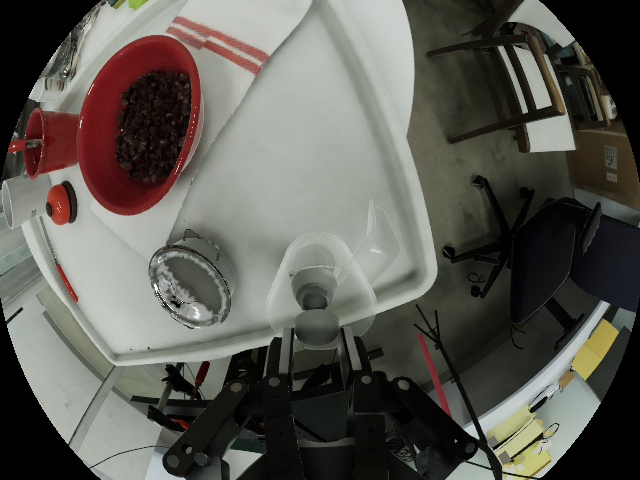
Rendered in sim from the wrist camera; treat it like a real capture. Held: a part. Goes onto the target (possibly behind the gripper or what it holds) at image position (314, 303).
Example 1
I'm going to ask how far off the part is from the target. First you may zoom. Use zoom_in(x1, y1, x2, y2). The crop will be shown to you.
zoom_in(260, 250, 360, 350)
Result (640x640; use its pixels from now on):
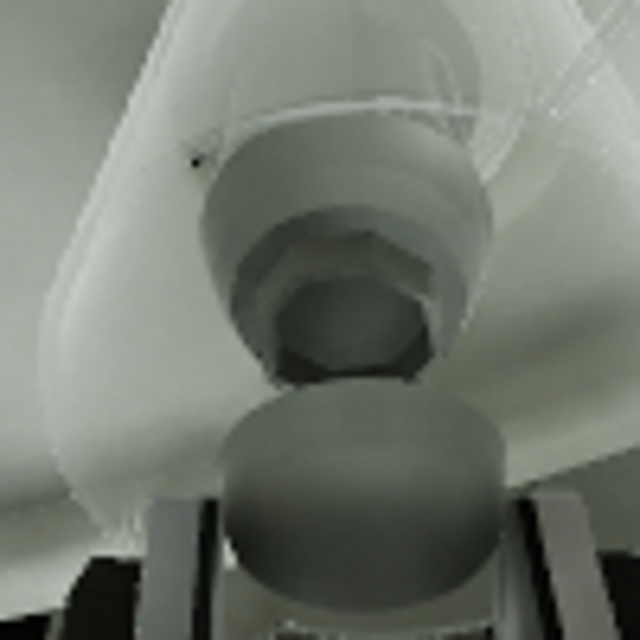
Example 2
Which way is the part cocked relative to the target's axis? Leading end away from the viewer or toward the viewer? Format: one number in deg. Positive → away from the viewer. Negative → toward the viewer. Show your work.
If it were straight, the part would be seen about 43° from end-on
It's seen about 53° from end-on
Its rear end leans 53 - 43 = 10° away from the viewer, so its leading end points toward the viewer
Final answer: -10
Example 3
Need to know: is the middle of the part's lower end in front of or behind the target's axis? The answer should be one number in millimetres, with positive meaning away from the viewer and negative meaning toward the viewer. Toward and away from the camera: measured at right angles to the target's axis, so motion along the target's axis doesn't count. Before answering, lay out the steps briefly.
Leading end at (362, 472), target at (349, 343)
Gap along the axis ≈ 29.1 mm
Pushed straight on, it lands at (356, 307)
Its miss has a component of 35.3 px toward the viewer
Scale that way ≈ 6.59 px/mm
Offset = 35.3 / 6.59 = 5.4 mm
Final answer: -5.4
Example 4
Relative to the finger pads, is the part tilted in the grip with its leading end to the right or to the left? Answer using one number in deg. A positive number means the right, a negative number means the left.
0
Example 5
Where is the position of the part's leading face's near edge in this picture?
(360, 378)
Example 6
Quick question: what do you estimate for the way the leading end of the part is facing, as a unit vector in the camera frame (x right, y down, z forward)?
[-0.04, -0.52, 0.86]
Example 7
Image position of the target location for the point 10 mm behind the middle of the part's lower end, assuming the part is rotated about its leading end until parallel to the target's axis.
(364, 540)
